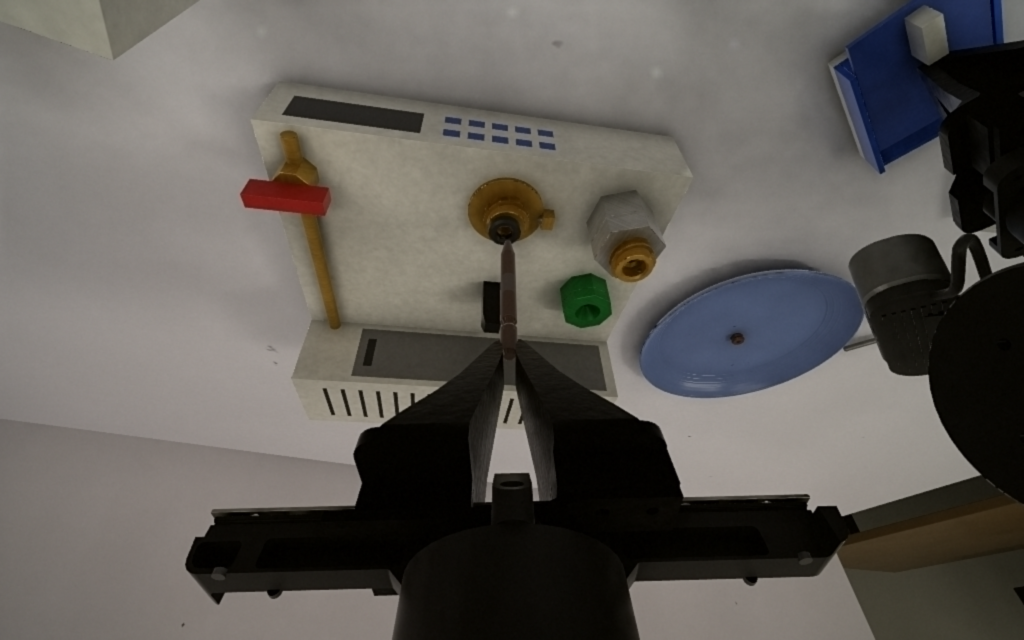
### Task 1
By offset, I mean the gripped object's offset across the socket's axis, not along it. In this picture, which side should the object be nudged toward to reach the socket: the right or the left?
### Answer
It should be nudged toward the left.
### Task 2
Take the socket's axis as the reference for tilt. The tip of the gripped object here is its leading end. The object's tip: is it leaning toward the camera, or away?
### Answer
away
